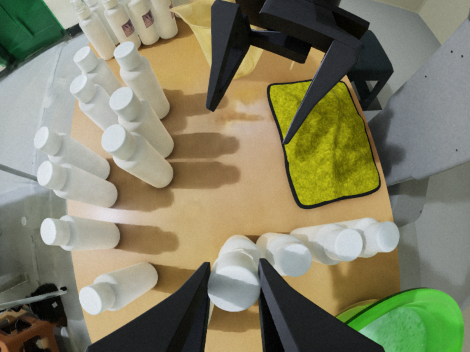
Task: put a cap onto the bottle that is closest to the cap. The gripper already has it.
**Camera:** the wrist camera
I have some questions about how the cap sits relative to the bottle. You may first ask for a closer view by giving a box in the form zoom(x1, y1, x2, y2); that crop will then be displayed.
zoom(170, 190, 270, 290)
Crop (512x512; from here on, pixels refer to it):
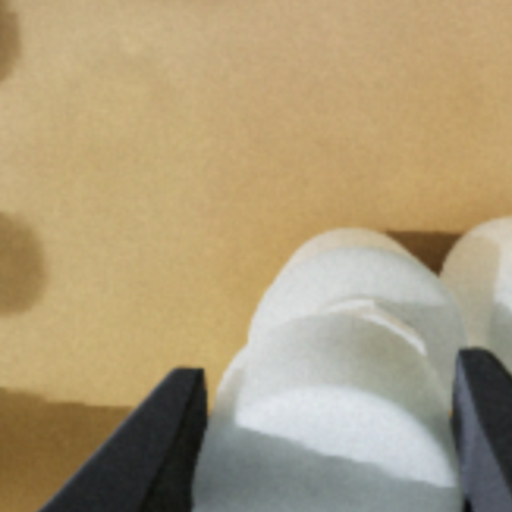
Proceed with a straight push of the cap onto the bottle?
Not yet. Tilt the cap's tail end 11° toward the top of the picture, pivoting on its leading end. Move the cap 4.2 mm right and 1.8 mm toward the bottom of the picture. Then slide it straight on.
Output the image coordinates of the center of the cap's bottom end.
(330, 421)
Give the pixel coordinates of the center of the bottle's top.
(362, 383)
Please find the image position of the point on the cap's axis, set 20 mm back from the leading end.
(327, 501)
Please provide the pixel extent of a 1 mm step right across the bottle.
7.3
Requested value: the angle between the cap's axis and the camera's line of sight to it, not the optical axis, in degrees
22°
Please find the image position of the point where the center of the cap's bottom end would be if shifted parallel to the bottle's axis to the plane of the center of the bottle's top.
(332, 371)
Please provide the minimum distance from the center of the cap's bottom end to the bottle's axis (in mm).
4.5 mm
